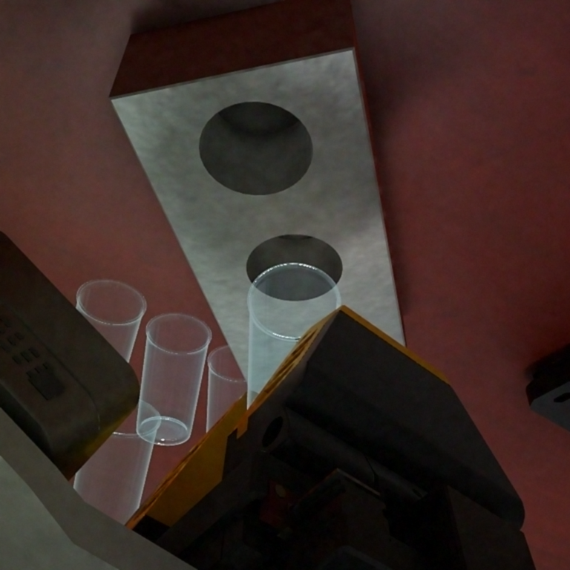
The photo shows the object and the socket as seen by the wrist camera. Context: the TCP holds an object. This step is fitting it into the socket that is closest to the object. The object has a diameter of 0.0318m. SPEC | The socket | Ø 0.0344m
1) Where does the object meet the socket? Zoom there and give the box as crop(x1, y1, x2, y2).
crop(150, 170, 410, 430)
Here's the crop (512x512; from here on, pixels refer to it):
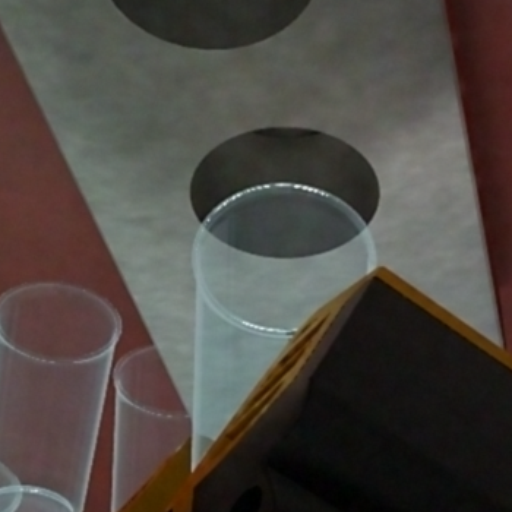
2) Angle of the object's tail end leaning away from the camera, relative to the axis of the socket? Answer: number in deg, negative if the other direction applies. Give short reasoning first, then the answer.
If it were straight, the object would be seen about 49° from end-on
It's seen about 35° from end-on
Its tail end leans 49 - 35 = 14° nearer to the camera, so its leading end points further from the camera
Final answer: -14
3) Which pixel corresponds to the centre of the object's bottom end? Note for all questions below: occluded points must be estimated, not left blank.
(284, 260)
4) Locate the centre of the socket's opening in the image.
(284, 196)
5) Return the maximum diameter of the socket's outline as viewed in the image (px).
190
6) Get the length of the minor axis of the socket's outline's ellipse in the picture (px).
131
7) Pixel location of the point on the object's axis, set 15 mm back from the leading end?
(282, 312)
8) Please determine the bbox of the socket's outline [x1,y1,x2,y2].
[189, 126, 380, 258]
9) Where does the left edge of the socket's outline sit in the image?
(189, 195)
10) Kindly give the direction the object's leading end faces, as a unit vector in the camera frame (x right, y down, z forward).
[0.03, -0.55, 0.84]
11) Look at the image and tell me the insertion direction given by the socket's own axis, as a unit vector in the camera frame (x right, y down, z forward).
[0.02, -0.74, 0.67]
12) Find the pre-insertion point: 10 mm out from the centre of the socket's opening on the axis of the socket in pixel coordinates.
(284, 237)
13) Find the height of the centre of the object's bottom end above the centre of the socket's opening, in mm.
15.5
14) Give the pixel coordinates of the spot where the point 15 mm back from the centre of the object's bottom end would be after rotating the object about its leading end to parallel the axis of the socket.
(283, 328)
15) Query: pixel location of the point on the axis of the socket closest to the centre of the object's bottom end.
(283, 260)
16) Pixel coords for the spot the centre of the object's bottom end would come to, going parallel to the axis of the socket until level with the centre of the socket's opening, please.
(284, 195)
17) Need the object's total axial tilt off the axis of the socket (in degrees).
15
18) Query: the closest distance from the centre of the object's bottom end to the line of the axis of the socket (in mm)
0.2
